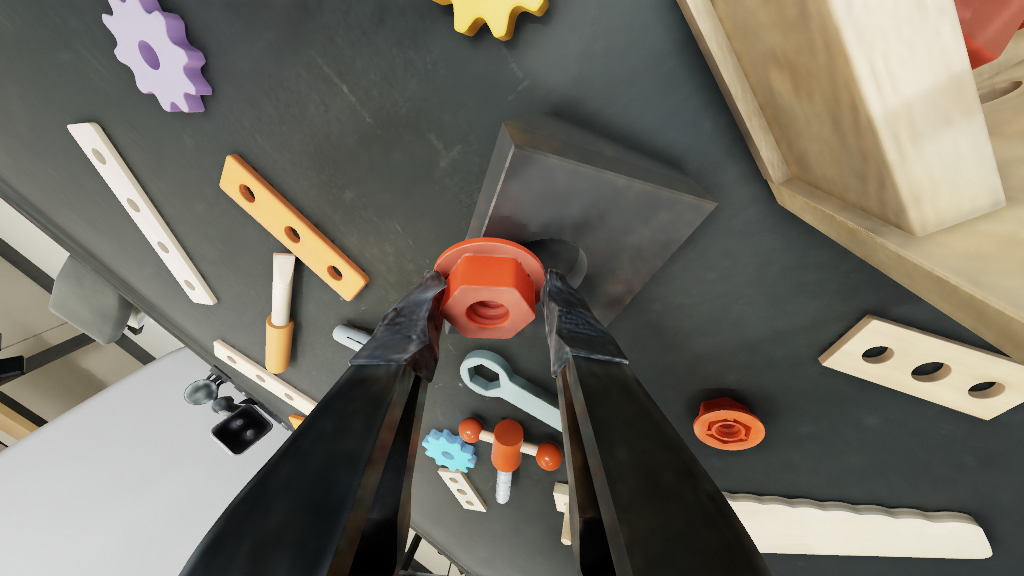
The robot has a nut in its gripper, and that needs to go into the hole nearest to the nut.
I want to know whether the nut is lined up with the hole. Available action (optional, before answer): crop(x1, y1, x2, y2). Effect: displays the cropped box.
crop(220, 0, 680, 460)
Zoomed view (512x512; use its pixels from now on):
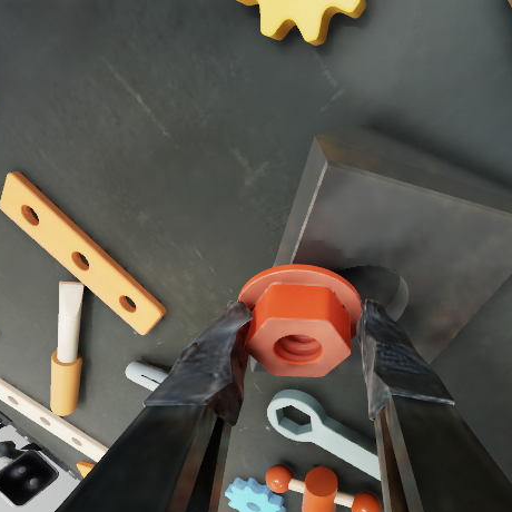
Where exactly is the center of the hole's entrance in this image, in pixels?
(354, 310)
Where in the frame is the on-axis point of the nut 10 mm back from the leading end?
(298, 339)
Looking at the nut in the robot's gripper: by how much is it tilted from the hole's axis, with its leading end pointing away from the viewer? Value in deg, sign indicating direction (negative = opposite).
3
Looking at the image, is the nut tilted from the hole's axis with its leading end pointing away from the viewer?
yes
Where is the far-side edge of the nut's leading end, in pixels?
(314, 347)
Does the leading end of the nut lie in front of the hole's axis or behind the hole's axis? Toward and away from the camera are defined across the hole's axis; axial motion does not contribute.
in front
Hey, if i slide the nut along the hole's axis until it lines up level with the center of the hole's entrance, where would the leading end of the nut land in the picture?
(295, 287)
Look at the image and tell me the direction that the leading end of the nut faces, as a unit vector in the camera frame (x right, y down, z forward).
[0.00, -0.75, 0.66]
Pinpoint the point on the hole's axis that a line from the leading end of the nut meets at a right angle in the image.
(362, 332)
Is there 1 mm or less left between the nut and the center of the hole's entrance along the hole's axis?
no
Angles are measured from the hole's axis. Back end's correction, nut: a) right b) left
a
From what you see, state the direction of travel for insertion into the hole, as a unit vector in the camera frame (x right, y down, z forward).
[-0.21, -0.73, 0.65]
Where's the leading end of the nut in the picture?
(300, 311)
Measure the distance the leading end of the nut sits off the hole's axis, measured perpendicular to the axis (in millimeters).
24 mm
